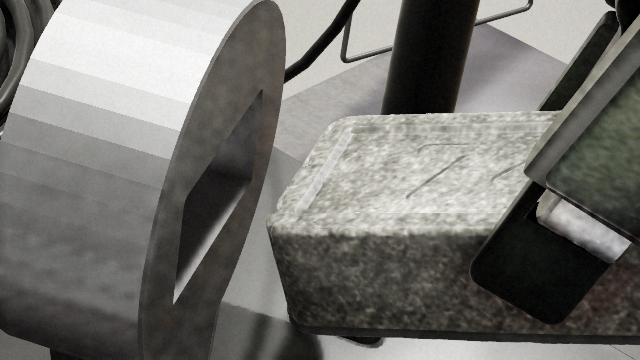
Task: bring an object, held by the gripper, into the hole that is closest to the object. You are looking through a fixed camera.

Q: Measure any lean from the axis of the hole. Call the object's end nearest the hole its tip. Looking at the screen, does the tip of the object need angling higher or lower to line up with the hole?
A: Higher
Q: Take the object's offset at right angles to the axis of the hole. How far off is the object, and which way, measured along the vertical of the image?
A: 1.1 mm toward the bottom
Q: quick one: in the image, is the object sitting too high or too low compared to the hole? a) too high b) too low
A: b
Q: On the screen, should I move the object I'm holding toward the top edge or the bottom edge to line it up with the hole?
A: top
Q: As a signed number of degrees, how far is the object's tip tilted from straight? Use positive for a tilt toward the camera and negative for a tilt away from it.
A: -15°
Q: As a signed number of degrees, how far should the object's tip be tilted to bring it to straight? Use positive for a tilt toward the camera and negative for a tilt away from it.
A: +15°
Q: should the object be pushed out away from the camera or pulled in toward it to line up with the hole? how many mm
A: pulled in toward the camera, 7.0 mm
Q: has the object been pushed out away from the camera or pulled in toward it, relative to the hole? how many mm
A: pushed out away from the camera, 7.0 mm
